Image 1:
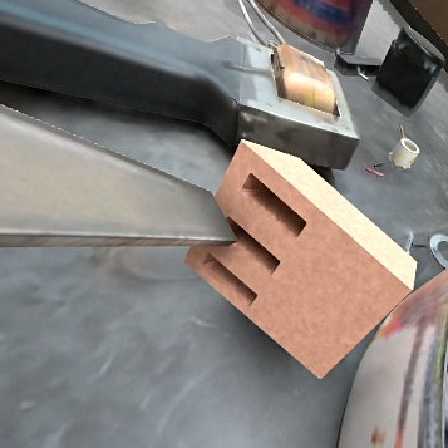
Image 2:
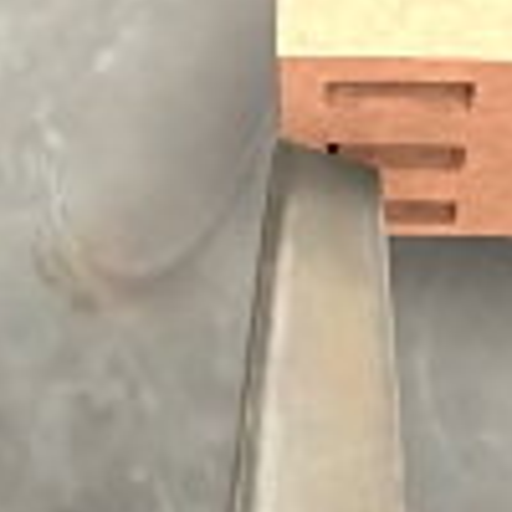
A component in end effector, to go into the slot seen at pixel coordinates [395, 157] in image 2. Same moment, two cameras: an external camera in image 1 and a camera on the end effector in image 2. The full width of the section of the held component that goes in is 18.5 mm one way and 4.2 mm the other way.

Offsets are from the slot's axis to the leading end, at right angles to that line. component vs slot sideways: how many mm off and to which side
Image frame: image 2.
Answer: 10.7 mm, left
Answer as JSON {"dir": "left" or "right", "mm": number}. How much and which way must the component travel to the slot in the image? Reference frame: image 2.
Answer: {"dir": "right", "mm": 10.7}
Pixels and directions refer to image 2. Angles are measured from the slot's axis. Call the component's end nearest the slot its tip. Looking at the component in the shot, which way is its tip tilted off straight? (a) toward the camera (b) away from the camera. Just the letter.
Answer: b
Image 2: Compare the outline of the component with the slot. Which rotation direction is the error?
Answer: Clockwise
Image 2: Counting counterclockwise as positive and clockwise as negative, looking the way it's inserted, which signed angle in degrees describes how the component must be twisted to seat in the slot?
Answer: 21°
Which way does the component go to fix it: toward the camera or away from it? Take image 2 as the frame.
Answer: Away from the camera, 2.4 mm.
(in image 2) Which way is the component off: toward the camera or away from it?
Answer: Toward the camera, 2.4 mm.
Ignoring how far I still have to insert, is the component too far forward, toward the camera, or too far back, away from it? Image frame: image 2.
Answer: It's too far forward.
